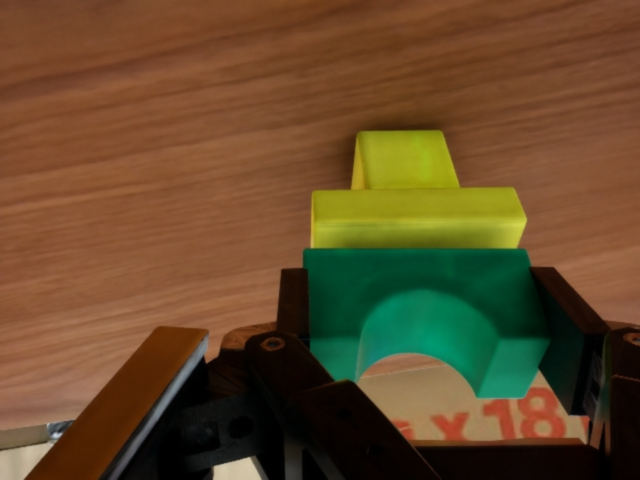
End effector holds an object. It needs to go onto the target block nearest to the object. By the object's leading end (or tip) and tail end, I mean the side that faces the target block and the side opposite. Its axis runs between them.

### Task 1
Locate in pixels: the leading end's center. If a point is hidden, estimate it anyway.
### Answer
[408, 281]

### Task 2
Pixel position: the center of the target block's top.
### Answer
[415, 256]

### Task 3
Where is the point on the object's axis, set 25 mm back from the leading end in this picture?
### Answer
[419, 355]

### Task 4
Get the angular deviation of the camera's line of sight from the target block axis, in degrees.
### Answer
49°

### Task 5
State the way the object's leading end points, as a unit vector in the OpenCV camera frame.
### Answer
[-0.02, -0.73, 0.69]

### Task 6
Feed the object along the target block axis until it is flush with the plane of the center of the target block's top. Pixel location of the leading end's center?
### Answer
[404, 259]

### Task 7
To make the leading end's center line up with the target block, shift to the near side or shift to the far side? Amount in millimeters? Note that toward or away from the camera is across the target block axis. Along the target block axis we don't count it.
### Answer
near side, 0.3 mm

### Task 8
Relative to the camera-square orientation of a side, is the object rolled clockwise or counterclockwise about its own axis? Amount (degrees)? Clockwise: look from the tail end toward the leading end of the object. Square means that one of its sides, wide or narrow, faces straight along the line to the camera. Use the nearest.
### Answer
clockwise, 13°

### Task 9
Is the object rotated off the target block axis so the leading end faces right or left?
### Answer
right

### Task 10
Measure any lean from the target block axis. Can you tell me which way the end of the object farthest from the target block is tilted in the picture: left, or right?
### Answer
Left
